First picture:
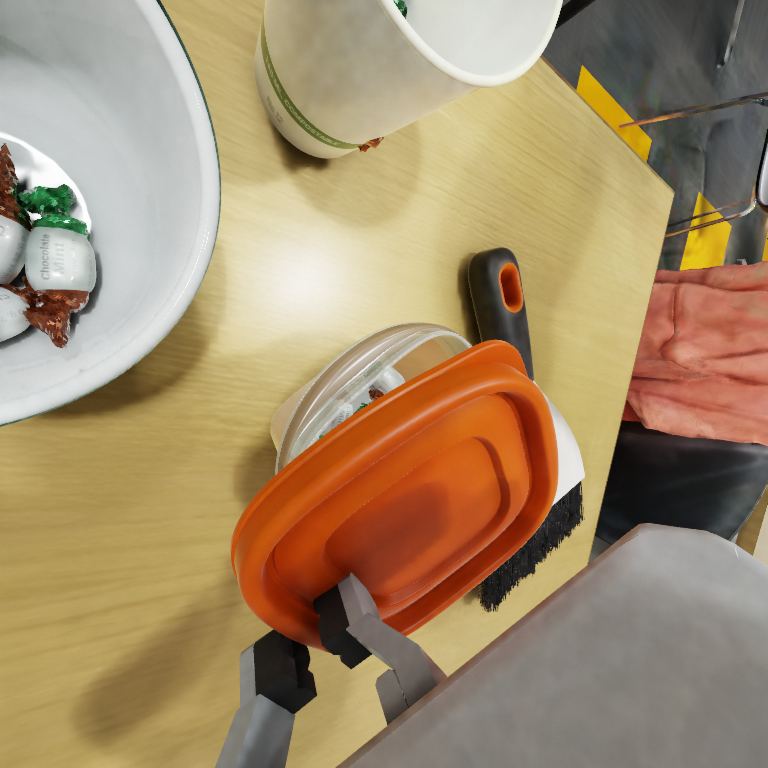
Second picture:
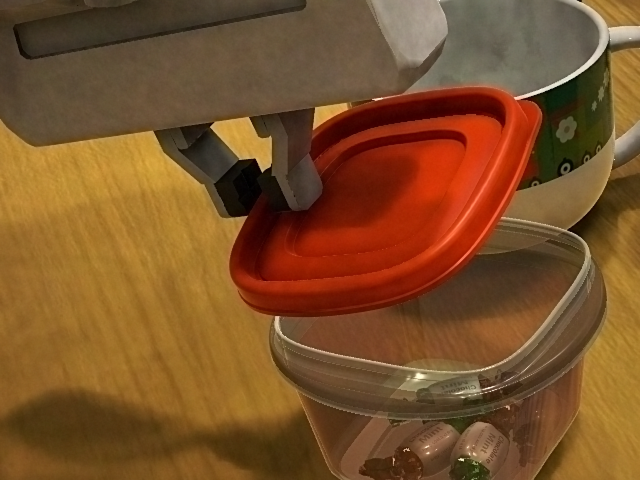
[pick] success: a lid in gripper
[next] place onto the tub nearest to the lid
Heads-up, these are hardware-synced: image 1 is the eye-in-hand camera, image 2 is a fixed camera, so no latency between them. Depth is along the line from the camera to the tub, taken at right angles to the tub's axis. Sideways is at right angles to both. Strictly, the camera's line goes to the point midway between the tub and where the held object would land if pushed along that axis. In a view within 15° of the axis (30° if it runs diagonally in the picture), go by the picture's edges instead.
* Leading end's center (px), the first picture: [419, 507]
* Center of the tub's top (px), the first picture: [427, 466]
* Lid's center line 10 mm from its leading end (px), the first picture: [434, 528]
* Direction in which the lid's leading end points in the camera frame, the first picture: [-0.44, -0.48, 0.76]
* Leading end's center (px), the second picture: [391, 204]
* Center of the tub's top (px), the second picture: [432, 285]
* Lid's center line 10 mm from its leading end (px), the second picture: [379, 185]
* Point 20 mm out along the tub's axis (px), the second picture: [425, 240]
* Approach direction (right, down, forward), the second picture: [0.16, 0.85, 0.51]
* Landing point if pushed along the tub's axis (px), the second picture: [400, 260]
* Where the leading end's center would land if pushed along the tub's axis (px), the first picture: [383, 481]
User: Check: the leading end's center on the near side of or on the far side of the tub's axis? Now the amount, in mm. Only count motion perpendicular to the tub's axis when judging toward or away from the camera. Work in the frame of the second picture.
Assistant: 21 mm to the far side
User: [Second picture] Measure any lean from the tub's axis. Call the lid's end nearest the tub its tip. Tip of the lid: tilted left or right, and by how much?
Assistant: Right by 19.0°
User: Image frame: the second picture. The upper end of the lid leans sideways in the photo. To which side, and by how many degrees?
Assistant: Left, 19.0°
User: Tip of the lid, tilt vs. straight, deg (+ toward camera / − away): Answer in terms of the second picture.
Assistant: -3.5°
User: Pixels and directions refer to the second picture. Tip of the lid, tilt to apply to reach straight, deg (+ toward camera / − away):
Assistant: 3.5°
